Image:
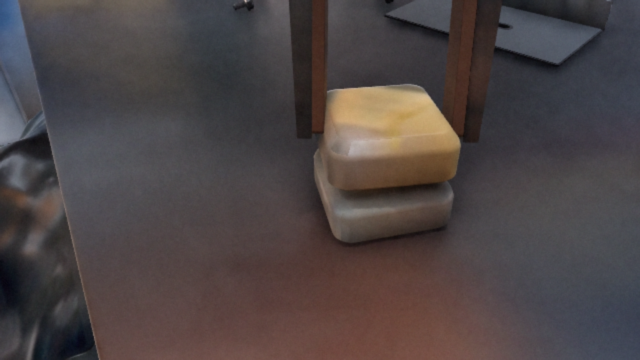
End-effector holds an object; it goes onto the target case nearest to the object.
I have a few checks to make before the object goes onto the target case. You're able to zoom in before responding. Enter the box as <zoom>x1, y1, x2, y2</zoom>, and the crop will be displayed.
<zoom>270, 50, 490, 270</zoom>
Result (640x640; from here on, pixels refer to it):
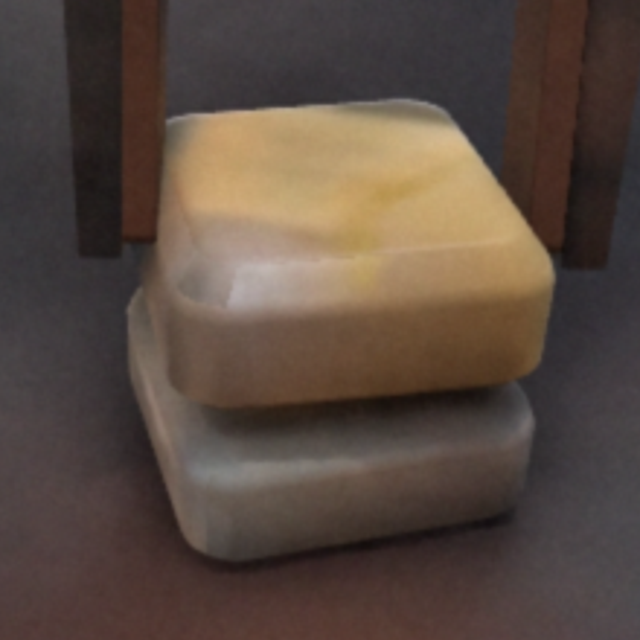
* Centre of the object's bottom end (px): (321, 298)
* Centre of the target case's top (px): (321, 324)
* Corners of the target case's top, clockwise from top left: (138, 261), (414, 223), (531, 397), (209, 447)
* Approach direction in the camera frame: [0.02, 0.79, 0.62]
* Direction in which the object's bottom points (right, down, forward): [0.01, 0.81, 0.58]
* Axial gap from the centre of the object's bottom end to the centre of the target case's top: 3.4 mm
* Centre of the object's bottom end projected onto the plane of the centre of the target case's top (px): (320, 328)
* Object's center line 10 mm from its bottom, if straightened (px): (327, 208)
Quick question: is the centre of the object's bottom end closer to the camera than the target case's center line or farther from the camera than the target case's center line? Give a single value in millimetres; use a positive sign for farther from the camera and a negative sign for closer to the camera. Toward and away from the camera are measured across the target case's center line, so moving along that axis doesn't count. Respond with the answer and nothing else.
-0.6
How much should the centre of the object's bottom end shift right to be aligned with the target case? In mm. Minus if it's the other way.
0.2
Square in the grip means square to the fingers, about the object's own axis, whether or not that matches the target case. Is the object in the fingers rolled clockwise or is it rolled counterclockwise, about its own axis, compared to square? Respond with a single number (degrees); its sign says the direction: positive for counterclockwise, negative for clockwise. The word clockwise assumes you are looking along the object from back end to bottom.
12
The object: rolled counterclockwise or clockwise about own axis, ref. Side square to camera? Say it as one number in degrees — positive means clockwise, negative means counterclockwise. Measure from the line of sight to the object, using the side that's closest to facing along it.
-16
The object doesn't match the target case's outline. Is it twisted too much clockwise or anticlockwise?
clockwise
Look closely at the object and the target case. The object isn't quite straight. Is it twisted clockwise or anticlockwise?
clockwise
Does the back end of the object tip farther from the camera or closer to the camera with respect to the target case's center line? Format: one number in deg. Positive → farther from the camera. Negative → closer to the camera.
3
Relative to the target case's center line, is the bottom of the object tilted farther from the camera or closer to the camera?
Closer
